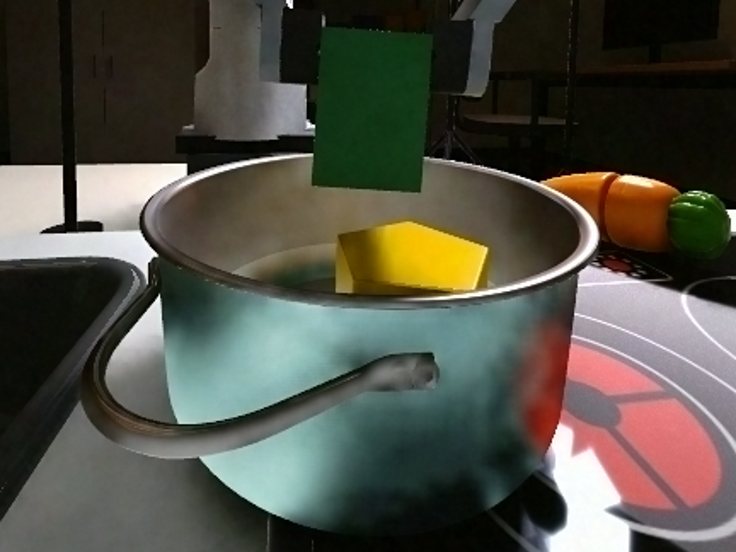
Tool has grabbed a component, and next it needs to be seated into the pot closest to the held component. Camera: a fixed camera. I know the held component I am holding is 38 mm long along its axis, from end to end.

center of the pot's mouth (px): (362, 188)
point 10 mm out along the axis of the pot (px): (363, 156)
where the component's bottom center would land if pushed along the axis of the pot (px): (360, 195)

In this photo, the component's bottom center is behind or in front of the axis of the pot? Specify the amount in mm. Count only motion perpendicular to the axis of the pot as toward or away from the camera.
in front, 7.4 mm

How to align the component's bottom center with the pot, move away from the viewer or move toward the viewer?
away

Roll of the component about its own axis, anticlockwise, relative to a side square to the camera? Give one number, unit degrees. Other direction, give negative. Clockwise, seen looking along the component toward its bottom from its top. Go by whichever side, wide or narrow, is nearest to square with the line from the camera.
+5
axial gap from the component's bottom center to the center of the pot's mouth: 6.6 mm
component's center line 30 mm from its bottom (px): (368, 67)

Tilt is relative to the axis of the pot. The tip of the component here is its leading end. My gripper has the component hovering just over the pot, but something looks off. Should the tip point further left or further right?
Further right.

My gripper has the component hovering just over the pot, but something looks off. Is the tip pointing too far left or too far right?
Too far left.
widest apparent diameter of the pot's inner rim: 429 px
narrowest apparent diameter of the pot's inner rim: 136 px
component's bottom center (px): (360, 173)
